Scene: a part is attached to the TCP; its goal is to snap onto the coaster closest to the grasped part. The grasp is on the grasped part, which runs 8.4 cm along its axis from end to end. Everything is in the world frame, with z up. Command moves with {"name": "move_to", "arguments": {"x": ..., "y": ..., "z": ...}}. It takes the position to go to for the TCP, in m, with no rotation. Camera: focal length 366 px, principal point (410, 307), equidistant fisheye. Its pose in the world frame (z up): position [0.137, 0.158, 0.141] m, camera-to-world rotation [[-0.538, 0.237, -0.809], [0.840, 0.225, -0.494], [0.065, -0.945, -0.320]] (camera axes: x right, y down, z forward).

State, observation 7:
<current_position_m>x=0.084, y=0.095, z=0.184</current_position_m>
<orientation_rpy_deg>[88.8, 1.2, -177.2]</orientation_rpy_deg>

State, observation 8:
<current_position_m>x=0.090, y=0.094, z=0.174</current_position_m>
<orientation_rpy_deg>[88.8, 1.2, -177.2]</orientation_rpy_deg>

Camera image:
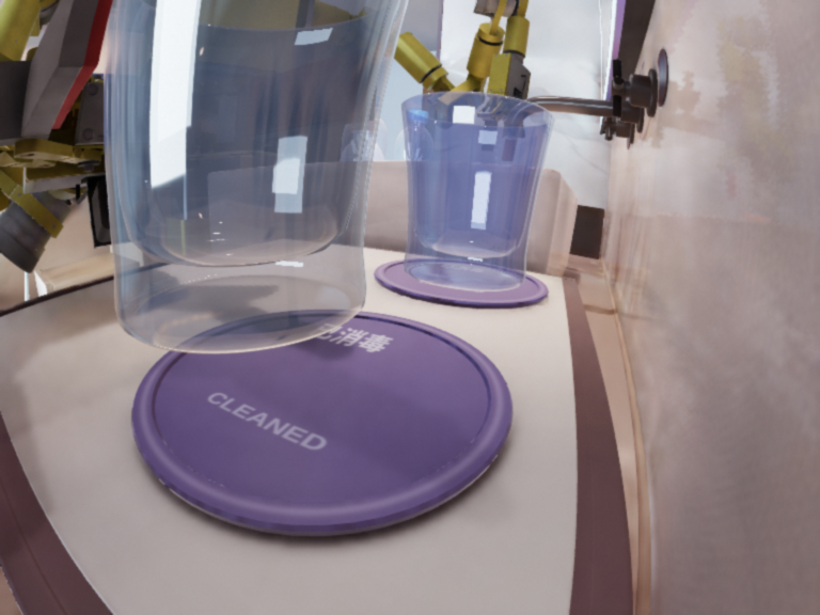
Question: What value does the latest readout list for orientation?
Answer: [88.8, 1.2, -177.2]
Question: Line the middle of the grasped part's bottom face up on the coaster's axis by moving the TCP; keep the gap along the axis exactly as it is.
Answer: {"name": "move_to", "arguments": {"x": 0.084, "y": 0.115, "z": 0.174}}
